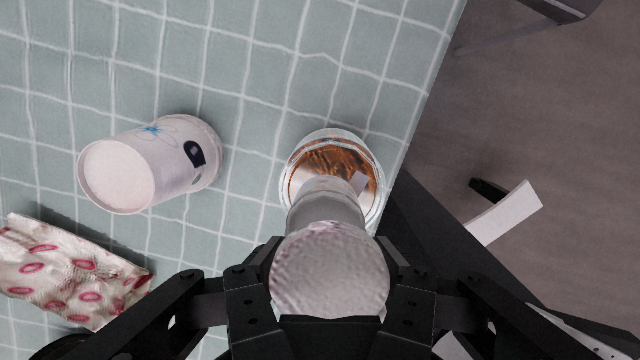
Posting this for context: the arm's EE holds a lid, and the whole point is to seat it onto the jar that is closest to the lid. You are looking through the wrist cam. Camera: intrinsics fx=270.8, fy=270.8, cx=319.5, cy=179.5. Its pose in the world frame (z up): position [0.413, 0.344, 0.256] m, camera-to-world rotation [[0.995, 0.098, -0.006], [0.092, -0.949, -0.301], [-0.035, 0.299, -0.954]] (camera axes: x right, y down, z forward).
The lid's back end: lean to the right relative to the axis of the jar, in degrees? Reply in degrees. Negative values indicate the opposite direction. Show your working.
Leading end at (328, 271)
10 mm back along its center line: (328, 285)
If it were straight, that would be at (328, 285)
The difference has a component of 0.2 px to the right
At about 2.23 px/mm, that's 0.2 / 2.23 = 0.1 mm
Its back end leans asin(0.1 / 10) = 1° that way, so its leading end points to the left
Final answer: 1

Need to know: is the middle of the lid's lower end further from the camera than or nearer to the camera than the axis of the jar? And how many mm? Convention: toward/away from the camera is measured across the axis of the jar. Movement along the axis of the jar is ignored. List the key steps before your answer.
Leading end at (328, 271), jar at (325, 233)
Gap along the axis ≈ 32.0 mm
Pushed straight on, it lands at (329, 238)
Its miss has a component of 4.1 px further from the camera
Scale that way ≈ 1.5 px/mm
Offset = 4.1 / 1.5 = 2.7 mm
Final answer: 2.7 mm further

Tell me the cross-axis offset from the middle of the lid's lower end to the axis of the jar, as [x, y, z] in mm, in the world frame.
[-2.6, 2.5, 0.0]

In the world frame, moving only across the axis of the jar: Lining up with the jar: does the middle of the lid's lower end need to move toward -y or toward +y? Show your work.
Move to the right ≈ -2.4 mm, along [1.00, 0.08, 0.00]
Move further from the camera ≈ -2.7 mm, along [0.08, -1.00, 0.00]
y: -2.4 × 0.08 + -2.7 × -1.0 = 2.5 mm
Final answer: +y

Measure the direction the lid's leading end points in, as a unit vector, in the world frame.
[-0.01, -0.01, -1.00]

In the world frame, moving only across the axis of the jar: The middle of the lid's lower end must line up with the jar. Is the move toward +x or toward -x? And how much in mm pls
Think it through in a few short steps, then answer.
Move to the right ≈ -2.4 mm, along [1.00, 0.08, 0.00]
Move further from the camera ≈ -2.7 mm, along [0.08, -1.00, 0.00]
x: -2.4 × 1.0 + -2.7 × 0.08 = -2.6 mm
Final answer: 2.6 mm -x

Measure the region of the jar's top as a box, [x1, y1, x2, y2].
[285, 196, 365, 268]

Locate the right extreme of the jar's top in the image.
(366, 235)

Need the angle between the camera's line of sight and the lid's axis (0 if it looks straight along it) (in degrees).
35

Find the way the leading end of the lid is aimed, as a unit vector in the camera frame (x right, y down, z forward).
[0.03, -0.29, 0.96]
